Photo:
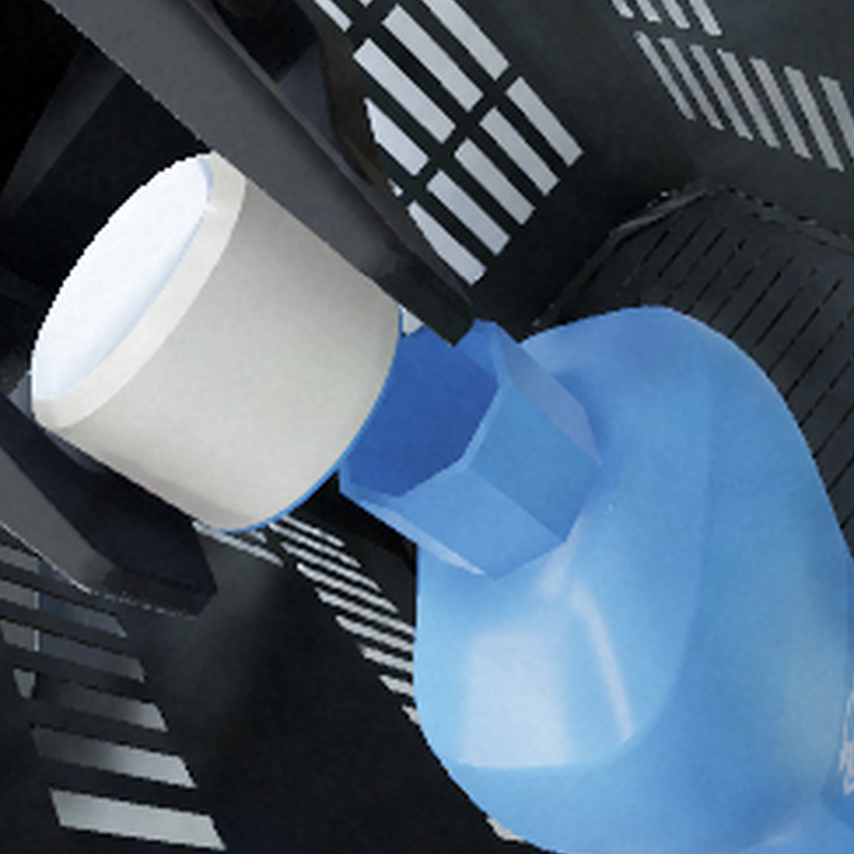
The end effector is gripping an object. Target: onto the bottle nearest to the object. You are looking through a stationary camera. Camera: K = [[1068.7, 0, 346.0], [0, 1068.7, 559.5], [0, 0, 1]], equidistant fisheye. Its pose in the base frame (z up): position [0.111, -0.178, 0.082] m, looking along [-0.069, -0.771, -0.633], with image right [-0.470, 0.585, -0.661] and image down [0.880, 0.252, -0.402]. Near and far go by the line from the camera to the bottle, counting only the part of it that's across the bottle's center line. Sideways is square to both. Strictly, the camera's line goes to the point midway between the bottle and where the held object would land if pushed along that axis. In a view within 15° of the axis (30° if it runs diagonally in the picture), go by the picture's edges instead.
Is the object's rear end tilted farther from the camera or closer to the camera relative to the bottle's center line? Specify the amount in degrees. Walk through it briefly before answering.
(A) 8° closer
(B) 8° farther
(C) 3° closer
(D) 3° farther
Leading end at (289, 396)
20 mm back along its center line: (129, 282)
If it were straight, that would be at (132, 286)
The difference has a component of 4.8 px farther from the camera
At about 4.12 px/mm, that's 4.8 / 4.12 = 1.2 mm
Its rear end leans asin(1.2 / 20) = 3° that way, so its leading end points closer to the camera
=> D

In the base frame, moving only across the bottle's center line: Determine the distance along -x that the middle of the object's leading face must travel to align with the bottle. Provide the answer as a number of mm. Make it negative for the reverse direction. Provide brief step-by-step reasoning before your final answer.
Move down in the image ≈ -6.8 mm, along [0.97, -0.25, 0.00]
Move farther from the camera ≈ 0.8 mm, along [-0.25, -0.97, 0.00]
x: -6.8 × 0.97 + 0.8 × -0.25 = -6.8 mm
=> 6.8

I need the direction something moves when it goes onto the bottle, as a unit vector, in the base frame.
[0.00, 0.00, -1.00]

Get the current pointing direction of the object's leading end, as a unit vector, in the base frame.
[0.02, 0.06, -1.00]

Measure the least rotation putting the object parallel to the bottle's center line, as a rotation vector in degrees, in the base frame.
[-3, 1, 0]

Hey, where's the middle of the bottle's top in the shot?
(416, 408)

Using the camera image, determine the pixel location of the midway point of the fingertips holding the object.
(291, 453)

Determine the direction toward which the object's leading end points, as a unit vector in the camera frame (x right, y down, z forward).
[0.68, 0.43, 0.59]

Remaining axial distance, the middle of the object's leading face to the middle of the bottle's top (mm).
13.9 mm

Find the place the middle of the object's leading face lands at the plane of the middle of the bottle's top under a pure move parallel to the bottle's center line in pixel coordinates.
(381, 462)
